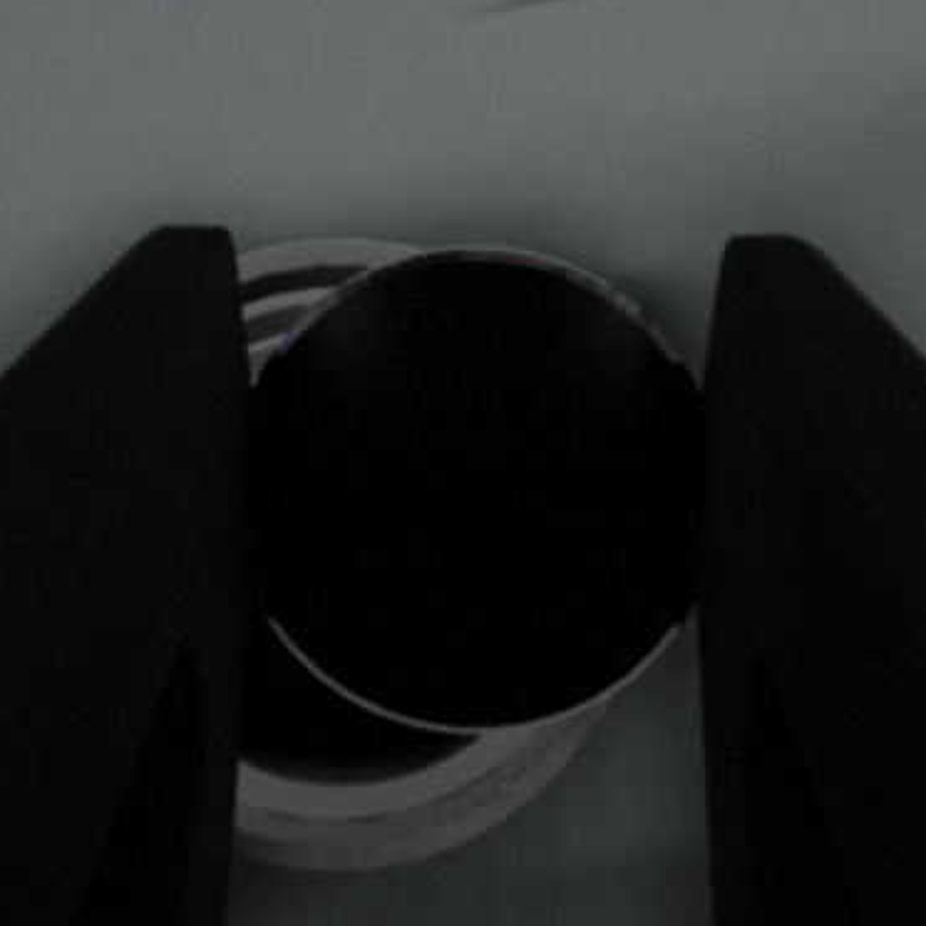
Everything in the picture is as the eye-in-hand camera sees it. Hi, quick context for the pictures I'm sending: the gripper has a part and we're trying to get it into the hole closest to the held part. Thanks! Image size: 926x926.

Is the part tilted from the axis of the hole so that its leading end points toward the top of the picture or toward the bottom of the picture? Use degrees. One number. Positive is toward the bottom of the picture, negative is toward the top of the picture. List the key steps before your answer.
Leading end at (474, 479)
10 mm back along its center line: (473, 540)
If it were straight, that would be at (503, 540)
The difference has a component of 0.3 px toward the top of the picture
At about 27.12 px/mm, that's 0.3 / 27.12 = 0.0 mm
Its tail end leans asin(0.0 / 10) = 0° that way
Final answer: 0
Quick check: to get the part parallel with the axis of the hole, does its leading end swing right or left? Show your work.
Leading end at (474, 479)
10 mm back along its center line: (473, 540)
If it were straight, that would be at (503, 540)
The difference has a component of 29.2 px left
At about 27.49 px/mm, that's 29.2 / 27.49 = 1.1 mm
Its tail end leans asin(1.1 / 10) = 6° that way, so its leading end points right
Final answer: left
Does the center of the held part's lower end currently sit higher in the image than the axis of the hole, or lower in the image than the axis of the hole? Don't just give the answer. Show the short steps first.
Leading end at (474, 479), hole at (344, 590)
Gap along the axis ≈ 2.3 mm
Pushed straight in, it lands at (469, 467)
Its miss has a component of 120.5 px toward the top of the picture
Scale that way ≈ 22.5 px/mm
Offset = 120.5 / 22.5 = 5.4 mm
Final answer: higher
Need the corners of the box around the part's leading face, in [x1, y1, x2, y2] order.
[239, 243, 712, 709]
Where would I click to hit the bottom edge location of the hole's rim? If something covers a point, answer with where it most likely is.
(345, 839)
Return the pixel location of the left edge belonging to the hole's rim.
(83, 596)
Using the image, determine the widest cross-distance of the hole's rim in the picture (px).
517
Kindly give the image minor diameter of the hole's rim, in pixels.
496
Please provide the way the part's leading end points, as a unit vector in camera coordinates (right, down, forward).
[0.03, -0.08, 1.00]
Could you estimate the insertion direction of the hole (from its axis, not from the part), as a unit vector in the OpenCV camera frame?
[-0.07, -0.09, 0.99]
